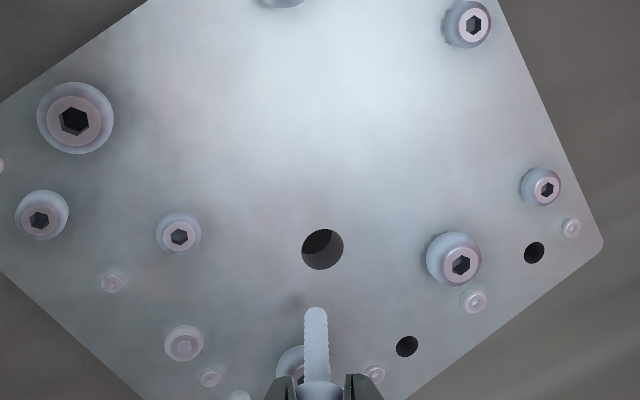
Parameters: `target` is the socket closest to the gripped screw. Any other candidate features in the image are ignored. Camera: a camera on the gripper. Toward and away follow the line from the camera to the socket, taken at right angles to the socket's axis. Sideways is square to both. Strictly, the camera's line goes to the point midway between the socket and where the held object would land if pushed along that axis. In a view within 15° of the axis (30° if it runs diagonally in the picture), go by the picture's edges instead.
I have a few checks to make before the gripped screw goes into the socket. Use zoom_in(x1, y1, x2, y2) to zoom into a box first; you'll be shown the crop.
zoom_in(160, 160, 400, 400)
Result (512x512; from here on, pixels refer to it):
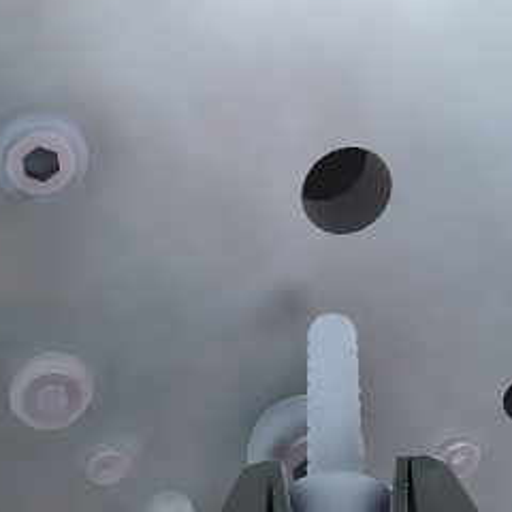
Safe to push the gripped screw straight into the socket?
Not yet. Swing the gripped screw's tail end 18° right, pivoting on its leading end. Shift the gripped screw 9 mm right and 8 mm to the near side. Then slide it straight in.
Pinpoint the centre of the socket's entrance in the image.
(347, 191)
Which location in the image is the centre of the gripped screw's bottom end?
(332, 330)
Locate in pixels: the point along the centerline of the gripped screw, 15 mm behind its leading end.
(334, 441)
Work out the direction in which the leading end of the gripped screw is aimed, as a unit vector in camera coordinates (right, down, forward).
[-0.02, -0.48, 0.88]
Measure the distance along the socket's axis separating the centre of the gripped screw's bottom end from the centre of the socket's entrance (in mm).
9
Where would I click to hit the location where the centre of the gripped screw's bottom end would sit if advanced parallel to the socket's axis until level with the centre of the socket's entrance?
(309, 289)
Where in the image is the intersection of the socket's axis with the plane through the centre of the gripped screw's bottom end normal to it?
(372, 226)
